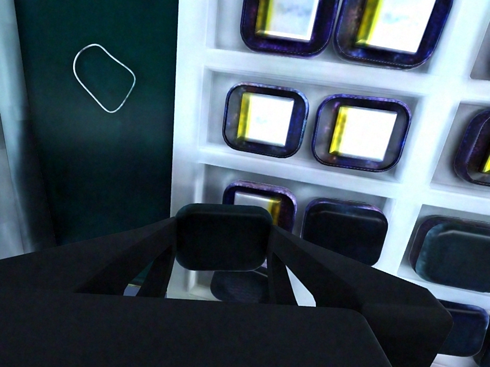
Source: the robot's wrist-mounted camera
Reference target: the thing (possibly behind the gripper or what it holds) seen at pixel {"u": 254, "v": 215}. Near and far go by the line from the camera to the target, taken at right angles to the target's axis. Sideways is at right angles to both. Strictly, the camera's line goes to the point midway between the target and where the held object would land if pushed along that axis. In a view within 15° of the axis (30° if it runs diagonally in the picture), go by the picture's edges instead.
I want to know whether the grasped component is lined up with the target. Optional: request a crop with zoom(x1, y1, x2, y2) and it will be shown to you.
zoom(140, 140, 320, 320)
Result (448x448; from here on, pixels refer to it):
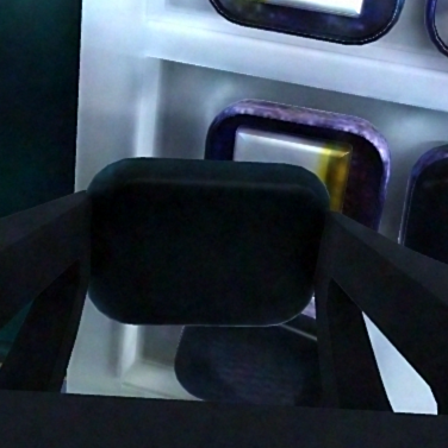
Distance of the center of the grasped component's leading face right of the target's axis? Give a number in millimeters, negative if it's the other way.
-10.1
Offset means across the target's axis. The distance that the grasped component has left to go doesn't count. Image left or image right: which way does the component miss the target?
Image left
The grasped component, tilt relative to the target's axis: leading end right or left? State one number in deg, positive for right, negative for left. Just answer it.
-19
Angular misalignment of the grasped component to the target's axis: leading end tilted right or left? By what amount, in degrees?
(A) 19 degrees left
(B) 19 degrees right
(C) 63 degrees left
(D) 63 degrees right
A
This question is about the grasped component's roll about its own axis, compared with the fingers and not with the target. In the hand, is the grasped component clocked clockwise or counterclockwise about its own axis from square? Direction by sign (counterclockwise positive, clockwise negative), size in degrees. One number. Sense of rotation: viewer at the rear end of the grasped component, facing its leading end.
1
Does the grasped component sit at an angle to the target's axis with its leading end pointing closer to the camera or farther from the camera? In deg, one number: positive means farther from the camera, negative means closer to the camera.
-1
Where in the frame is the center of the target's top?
[285, 188]
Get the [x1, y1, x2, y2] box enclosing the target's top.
[224, 128, 352, 247]
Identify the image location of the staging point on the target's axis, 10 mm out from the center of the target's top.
[279, 205]
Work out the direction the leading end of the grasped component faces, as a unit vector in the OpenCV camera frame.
[-0.10, -0.42, 0.90]
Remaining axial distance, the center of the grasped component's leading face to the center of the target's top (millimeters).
38.3 mm
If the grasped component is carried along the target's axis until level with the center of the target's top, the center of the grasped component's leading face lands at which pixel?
[248, 172]
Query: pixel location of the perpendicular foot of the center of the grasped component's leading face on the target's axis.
[254, 266]
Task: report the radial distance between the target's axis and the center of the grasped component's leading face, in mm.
10.1
